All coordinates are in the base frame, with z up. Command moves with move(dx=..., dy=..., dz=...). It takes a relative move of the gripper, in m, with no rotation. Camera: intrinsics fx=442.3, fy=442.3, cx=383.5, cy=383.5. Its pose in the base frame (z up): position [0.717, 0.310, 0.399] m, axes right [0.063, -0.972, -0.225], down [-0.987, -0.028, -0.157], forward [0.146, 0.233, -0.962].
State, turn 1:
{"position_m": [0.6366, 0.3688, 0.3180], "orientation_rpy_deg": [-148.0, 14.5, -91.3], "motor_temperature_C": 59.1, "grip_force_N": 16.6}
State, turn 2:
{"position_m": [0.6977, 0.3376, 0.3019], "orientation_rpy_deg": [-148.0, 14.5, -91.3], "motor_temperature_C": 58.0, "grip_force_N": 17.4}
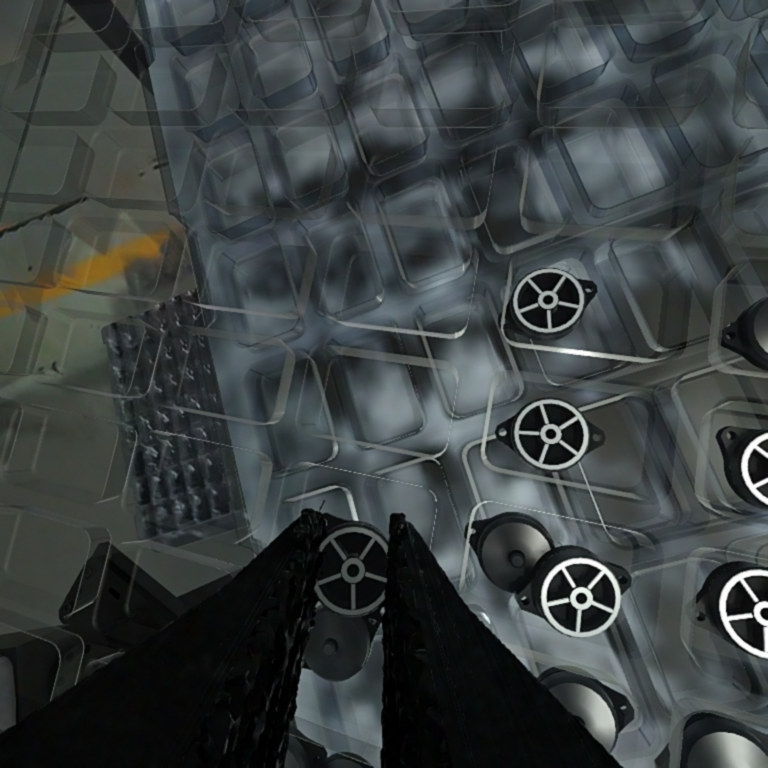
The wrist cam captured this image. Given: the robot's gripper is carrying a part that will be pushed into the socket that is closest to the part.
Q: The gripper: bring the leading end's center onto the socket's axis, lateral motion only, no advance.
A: move(dx=0.0064, dy=0.0050, dz=0.0000)
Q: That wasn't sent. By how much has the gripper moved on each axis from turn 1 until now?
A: [0.0611, -0.0312, -0.0161]
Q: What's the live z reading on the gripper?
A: 0.3019
